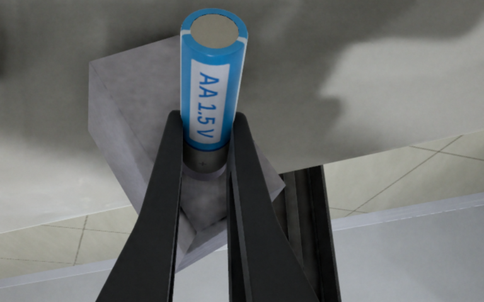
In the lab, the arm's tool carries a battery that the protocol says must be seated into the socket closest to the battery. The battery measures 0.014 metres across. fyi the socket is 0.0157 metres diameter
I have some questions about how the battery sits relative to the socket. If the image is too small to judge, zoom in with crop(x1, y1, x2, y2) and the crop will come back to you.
crop(110, 10, 350, 250)
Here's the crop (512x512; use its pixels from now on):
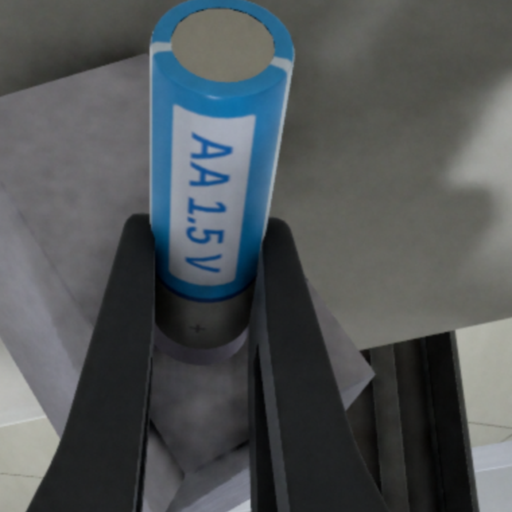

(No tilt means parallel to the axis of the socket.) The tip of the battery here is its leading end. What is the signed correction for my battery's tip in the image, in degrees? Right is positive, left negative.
-9.7°

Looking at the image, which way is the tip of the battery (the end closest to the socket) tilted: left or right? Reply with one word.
right

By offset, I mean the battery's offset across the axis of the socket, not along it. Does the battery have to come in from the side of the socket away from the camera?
No

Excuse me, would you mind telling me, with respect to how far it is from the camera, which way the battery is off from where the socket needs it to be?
Too near the camera

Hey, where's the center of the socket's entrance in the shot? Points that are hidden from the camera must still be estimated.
[196, 316]

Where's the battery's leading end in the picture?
[201, 311]

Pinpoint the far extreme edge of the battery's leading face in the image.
[217, 272]

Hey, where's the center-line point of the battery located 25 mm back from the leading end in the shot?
[210, 201]

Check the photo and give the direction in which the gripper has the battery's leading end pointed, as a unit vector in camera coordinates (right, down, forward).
[-0.11, 0.53, 0.84]

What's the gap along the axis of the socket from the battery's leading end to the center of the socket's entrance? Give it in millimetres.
4.9 mm

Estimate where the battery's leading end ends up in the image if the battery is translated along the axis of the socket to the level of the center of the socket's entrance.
[194, 328]

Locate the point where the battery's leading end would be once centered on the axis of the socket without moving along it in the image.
[203, 299]
